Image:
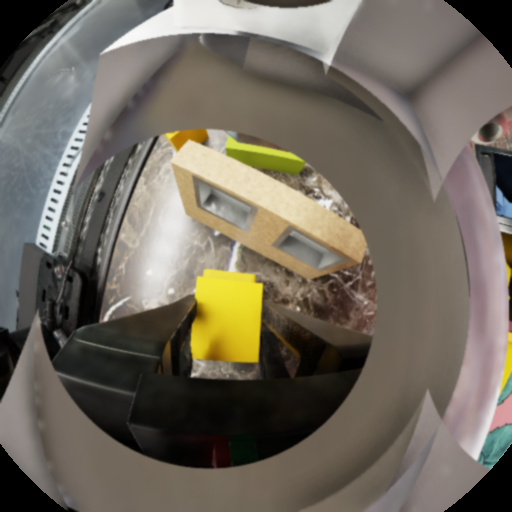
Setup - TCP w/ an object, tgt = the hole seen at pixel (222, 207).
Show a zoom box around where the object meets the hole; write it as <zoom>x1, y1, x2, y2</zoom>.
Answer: <zoom>130, 80, 440, 390</zoom>
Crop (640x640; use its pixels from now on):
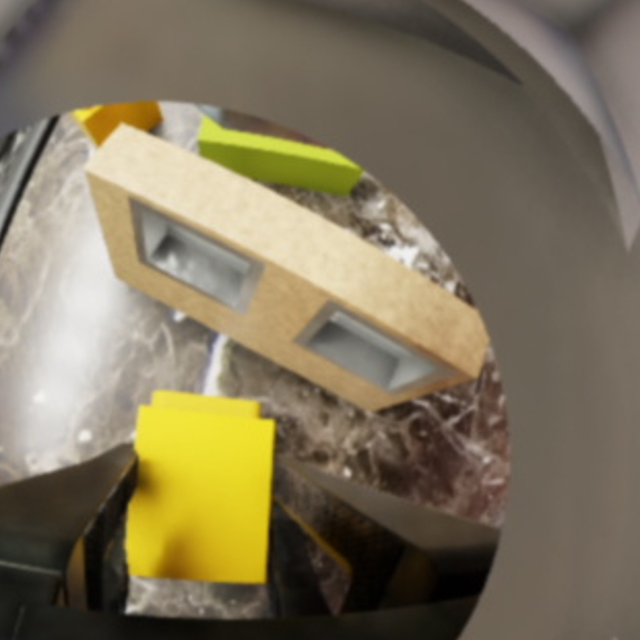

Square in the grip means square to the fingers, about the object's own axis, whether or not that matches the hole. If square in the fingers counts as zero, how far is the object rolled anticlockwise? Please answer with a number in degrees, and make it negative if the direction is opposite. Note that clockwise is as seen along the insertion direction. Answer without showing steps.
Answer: +1

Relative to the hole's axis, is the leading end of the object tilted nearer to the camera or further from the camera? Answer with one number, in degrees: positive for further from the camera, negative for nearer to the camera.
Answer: +8

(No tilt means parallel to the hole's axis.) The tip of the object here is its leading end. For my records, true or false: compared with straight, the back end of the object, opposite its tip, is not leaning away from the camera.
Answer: True
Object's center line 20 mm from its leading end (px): (196, 482)

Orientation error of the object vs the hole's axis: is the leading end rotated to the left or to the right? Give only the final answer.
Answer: Left

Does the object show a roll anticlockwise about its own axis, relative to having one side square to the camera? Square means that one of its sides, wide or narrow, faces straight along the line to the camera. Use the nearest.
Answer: No
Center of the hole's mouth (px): (191, 262)
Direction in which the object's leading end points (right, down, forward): [0.06, -0.95, 0.32]
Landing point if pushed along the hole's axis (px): (261, 296)
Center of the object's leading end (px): (202, 406)
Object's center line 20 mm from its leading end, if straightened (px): (167, 474)
